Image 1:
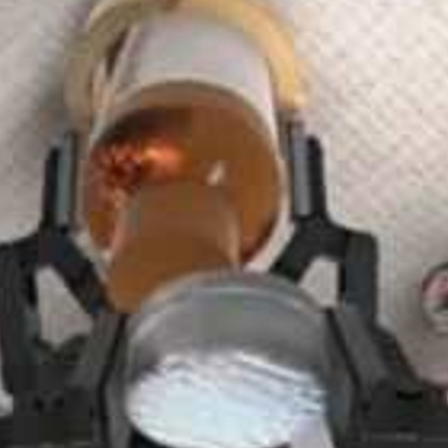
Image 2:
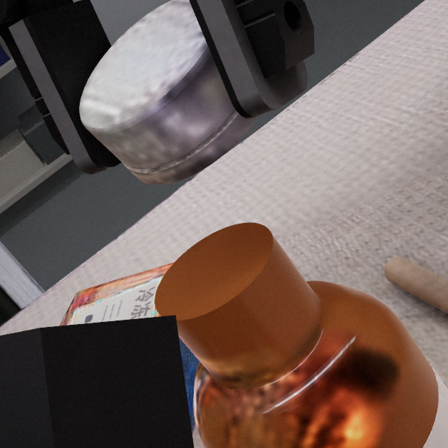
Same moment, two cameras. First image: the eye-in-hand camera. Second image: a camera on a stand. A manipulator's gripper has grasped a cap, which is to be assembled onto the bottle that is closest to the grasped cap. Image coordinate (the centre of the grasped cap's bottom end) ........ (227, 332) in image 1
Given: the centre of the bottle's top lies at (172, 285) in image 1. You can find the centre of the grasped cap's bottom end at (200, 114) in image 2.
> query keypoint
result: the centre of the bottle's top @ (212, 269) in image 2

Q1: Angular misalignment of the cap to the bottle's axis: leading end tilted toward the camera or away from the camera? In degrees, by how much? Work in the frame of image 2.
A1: away, 9.0°
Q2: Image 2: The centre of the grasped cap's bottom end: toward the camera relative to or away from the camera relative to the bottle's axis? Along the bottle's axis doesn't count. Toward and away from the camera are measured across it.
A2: away
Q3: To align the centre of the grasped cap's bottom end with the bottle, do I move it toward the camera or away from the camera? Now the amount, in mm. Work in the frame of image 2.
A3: toward, 1.3 mm
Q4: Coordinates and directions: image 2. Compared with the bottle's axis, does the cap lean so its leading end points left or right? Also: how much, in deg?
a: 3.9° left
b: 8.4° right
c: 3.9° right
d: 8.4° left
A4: b
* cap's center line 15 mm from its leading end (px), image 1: (229, 393)
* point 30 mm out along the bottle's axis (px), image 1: (168, 366)
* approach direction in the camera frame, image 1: [0.01, -0.46, 0.89]
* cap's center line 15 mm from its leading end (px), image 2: (159, 68)
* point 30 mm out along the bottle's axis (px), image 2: (144, 175)
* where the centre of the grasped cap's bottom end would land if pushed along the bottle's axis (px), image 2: (272, 224)
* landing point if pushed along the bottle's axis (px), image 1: (222, 241)
